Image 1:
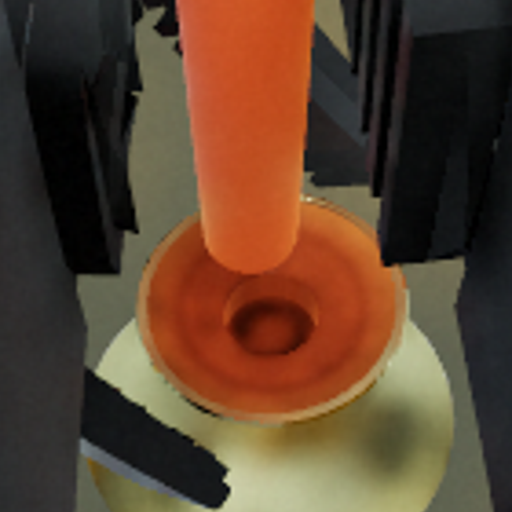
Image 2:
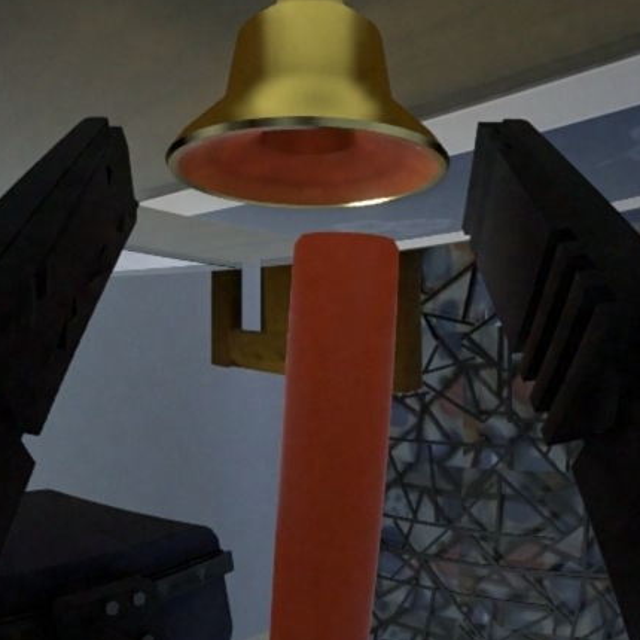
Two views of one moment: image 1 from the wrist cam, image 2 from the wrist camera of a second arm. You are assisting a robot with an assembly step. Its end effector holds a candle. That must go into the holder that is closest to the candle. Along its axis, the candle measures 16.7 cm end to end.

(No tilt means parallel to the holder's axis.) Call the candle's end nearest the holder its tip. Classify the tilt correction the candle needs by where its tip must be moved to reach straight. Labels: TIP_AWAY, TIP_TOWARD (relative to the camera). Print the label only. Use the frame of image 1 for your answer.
TIP_TOWARD

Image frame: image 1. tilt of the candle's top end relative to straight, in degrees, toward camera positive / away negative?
+3.7°

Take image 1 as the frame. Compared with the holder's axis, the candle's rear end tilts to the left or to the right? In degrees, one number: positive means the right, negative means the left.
0.2

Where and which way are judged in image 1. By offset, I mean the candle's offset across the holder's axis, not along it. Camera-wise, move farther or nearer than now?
Nearer

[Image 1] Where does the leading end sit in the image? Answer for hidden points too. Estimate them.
[250, 234]

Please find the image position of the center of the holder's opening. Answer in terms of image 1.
[271, 302]

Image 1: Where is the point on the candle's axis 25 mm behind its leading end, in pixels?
[249, 156]

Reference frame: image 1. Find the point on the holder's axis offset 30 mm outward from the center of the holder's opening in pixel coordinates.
[273, 209]

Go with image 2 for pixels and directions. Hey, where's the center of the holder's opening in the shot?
[307, 177]

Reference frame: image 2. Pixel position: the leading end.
[347, 239]

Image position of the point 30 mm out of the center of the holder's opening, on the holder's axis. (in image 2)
[305, 423]

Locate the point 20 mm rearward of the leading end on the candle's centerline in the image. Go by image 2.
[336, 419]

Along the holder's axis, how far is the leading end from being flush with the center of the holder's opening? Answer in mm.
9 mm

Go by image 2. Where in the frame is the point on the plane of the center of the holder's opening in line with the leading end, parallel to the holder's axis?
[346, 164]

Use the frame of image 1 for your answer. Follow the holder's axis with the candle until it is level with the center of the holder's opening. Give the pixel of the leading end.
[251, 259]

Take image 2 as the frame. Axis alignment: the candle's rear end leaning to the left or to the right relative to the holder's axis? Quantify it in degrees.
3.3° left

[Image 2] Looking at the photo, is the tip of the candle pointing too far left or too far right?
It's pointing too far right.
